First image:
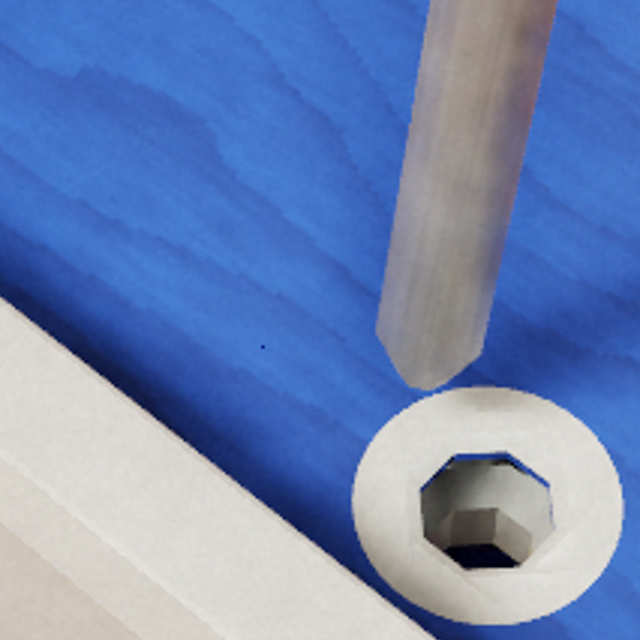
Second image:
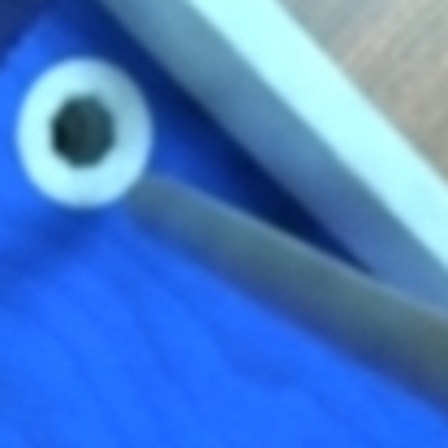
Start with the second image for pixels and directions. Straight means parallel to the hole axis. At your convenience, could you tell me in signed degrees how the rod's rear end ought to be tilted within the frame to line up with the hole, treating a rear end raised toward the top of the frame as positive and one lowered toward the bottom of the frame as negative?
+8°
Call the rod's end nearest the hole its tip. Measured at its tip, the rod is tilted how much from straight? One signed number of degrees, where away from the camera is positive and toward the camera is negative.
+4°
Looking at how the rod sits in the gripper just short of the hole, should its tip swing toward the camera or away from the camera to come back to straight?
Its tip should swing 4° toward the camera.
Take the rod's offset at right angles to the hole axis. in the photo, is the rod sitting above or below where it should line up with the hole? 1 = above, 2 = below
2
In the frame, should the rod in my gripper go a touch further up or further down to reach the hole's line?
up
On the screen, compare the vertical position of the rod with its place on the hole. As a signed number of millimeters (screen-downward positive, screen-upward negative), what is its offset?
+6.6 mm
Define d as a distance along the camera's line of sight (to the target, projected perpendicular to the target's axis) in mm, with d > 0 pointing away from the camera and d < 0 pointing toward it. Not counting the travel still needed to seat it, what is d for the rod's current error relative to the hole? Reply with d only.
5.4
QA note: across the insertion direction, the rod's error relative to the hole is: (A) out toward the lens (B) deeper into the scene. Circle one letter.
B
